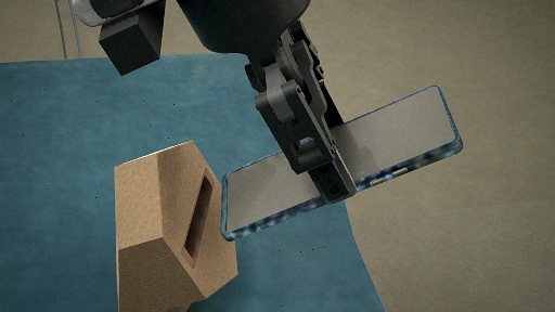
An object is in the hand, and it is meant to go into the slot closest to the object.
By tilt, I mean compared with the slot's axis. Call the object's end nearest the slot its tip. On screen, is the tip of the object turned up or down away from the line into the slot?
down
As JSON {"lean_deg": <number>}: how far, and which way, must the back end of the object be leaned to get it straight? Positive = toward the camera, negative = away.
{"lean_deg": 7}
